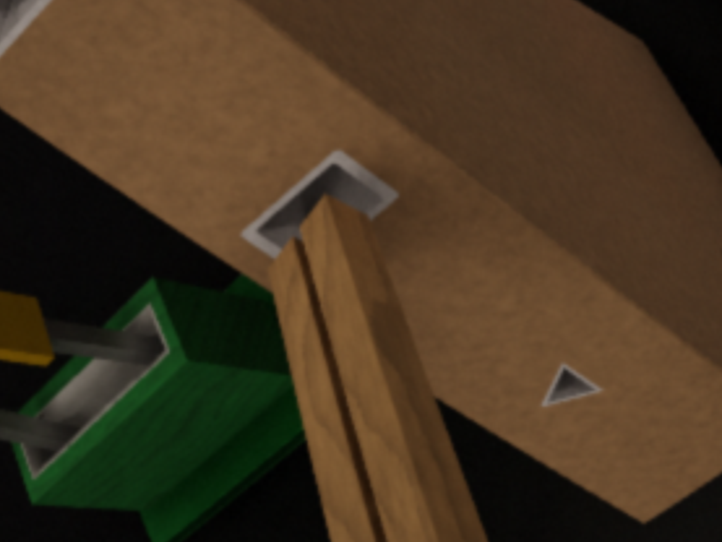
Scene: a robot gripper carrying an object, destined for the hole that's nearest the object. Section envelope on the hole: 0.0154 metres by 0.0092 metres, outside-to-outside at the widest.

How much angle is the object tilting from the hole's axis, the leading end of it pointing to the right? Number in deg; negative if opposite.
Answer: -7
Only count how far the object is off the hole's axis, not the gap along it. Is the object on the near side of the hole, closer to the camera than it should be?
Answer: Yes
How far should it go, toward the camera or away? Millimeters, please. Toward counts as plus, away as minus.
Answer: -2.2 mm
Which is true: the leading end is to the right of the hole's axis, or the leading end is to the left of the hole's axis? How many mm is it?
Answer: 0.4 mm left
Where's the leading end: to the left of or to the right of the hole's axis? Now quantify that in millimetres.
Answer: 0.4 mm left
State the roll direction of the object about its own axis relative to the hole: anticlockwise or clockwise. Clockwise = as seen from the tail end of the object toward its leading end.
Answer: anticlockwise
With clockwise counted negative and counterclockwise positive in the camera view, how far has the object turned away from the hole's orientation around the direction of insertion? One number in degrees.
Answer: +7°
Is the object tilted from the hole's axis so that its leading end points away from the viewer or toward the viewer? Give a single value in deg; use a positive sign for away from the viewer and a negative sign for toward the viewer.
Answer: 7
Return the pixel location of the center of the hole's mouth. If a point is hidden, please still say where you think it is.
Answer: (319, 215)
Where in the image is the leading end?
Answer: (317, 242)
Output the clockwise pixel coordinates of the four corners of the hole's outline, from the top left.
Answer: (254, 230), (333, 161), (384, 199), (305, 265)
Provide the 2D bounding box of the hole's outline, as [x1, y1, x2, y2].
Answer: [254, 161, 384, 265]
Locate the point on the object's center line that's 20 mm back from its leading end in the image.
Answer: (345, 336)
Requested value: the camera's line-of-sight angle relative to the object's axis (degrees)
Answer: 34
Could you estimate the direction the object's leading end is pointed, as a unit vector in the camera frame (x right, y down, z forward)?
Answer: [-0.21, -0.41, 0.89]
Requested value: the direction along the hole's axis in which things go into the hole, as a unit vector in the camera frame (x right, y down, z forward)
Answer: [-0.09, -0.52, 0.85]
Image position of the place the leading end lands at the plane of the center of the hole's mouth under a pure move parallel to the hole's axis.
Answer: (315, 202)
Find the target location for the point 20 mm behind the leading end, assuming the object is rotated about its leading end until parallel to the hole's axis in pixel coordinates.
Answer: (324, 353)
